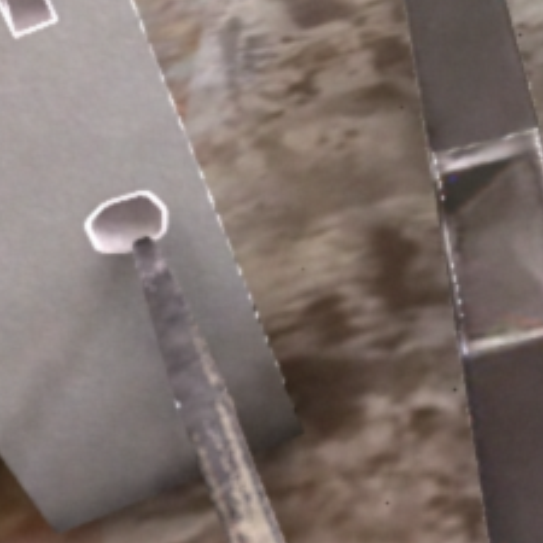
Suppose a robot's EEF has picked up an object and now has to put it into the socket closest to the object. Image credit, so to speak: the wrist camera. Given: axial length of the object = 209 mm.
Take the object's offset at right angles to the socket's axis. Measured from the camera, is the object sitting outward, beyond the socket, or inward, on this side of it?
Outward
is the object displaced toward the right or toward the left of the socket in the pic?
toward the right
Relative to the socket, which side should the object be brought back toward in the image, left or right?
Left
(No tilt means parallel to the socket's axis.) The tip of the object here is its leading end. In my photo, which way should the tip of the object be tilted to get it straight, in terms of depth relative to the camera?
Toward the camera
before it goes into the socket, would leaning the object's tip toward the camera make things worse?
no
